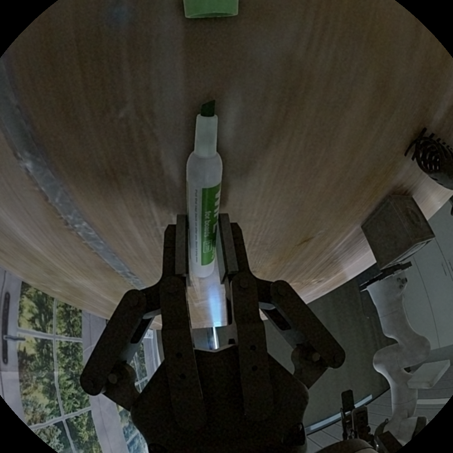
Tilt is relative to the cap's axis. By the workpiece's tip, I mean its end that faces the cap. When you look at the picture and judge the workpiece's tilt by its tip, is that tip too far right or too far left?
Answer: The tip is too far right.

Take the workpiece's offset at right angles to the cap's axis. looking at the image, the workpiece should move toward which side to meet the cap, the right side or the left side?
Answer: the right side

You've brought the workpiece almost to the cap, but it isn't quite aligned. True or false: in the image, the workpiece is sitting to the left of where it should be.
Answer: True

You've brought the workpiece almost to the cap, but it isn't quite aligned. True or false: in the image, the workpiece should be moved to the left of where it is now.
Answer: False

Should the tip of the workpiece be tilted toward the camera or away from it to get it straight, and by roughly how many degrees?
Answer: Toward the camera, 8°

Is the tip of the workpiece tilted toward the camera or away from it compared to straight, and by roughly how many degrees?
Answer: Away from the camera, 8°
